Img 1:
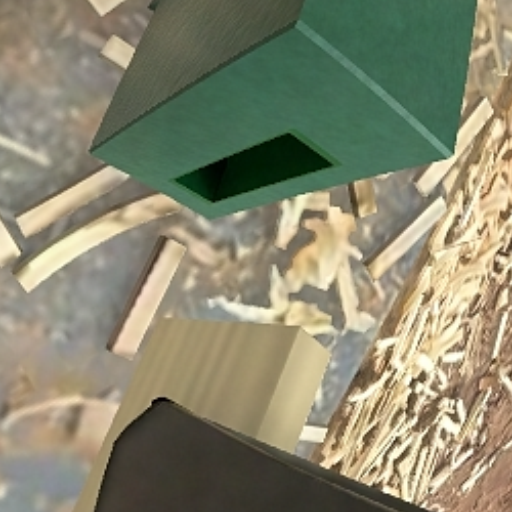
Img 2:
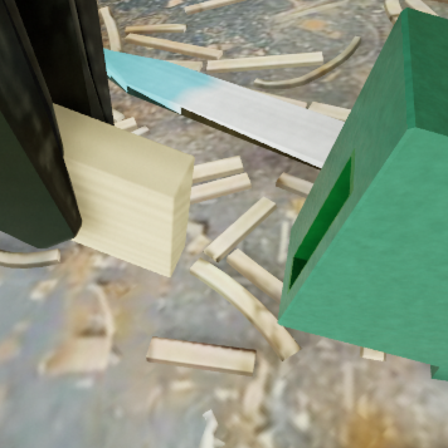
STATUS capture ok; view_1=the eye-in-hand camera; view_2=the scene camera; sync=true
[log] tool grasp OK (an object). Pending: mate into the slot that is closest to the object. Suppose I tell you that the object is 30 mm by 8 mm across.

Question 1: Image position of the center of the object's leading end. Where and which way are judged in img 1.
[238, 333]

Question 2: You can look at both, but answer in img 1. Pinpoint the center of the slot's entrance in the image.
[245, 172]

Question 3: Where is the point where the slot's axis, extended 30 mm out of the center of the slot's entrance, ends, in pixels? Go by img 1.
[182, 357]

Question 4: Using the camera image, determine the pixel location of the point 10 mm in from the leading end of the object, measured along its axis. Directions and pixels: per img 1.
[212, 394]

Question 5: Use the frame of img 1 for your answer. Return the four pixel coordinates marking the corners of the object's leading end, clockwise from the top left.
[159, 316], [299, 324], [333, 353], [192, 339]

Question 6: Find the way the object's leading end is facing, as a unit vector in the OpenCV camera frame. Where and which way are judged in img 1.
[0.39, -0.89, 0.24]

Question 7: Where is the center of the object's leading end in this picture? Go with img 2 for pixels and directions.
[181, 227]

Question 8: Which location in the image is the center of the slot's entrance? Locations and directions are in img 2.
[316, 231]

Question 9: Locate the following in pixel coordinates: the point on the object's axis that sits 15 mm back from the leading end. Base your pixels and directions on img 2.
[98, 195]

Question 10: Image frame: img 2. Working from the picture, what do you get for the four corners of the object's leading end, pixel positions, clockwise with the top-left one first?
[195, 155], [185, 244], [170, 278], [174, 200]

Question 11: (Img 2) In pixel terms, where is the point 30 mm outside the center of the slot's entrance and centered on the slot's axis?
[155, 188]

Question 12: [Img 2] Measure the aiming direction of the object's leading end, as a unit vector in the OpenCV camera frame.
[0.93, 0.36, -0.01]

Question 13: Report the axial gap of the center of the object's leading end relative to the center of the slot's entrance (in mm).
23.5 mm

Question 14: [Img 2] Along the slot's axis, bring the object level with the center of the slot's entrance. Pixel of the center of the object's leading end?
[314, 262]

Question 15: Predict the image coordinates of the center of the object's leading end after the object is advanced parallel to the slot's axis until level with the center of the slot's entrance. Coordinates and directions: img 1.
[282, 194]

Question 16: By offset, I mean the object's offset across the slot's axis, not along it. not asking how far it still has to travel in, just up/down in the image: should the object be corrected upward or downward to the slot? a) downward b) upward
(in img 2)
b

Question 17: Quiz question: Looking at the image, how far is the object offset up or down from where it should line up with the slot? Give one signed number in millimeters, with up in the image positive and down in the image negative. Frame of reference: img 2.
-5.4 mm

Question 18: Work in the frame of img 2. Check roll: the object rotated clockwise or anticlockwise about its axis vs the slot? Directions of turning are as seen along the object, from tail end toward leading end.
clockwise

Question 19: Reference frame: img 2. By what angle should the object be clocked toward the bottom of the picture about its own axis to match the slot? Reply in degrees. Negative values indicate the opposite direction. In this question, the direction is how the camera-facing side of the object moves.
-8

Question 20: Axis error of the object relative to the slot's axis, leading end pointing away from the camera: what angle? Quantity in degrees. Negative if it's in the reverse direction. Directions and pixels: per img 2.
-3

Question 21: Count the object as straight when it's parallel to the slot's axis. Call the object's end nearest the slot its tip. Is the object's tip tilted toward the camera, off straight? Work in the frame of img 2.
Yes.

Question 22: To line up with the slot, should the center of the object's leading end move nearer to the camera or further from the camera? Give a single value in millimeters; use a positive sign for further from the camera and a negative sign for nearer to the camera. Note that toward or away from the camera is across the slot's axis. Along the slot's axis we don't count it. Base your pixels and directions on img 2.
4.9

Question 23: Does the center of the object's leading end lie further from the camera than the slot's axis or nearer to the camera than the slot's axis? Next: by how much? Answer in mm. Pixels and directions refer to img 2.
nearer, 4.9 mm

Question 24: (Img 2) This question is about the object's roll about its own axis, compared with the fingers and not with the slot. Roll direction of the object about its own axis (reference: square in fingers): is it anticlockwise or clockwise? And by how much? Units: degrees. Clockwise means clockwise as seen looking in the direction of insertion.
clockwise, 7 deg

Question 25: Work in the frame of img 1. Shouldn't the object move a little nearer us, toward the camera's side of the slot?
Yes

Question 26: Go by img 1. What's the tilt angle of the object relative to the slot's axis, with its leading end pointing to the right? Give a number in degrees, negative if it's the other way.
5

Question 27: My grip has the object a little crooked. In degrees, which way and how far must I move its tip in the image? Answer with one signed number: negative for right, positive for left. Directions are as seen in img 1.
5°
